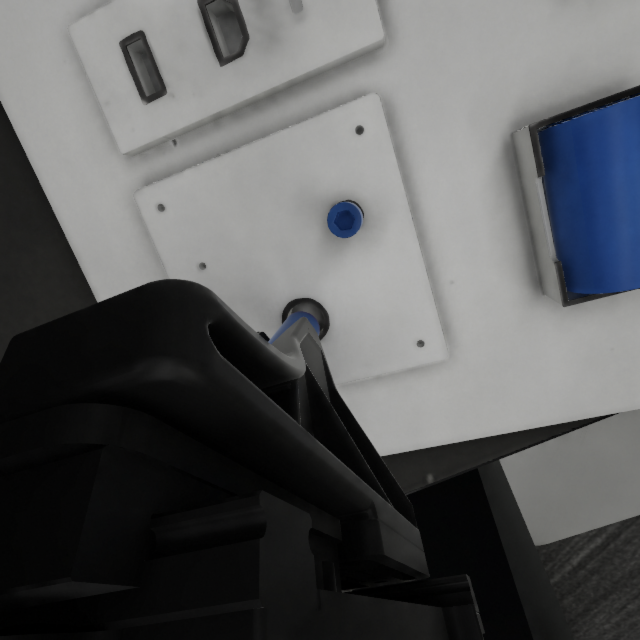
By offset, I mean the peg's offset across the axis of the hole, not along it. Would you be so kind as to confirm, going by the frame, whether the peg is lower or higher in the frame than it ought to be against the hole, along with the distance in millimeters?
Lower, 1.9 mm
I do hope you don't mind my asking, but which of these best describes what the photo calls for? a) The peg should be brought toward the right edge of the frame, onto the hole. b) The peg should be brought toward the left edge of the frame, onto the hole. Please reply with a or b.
a
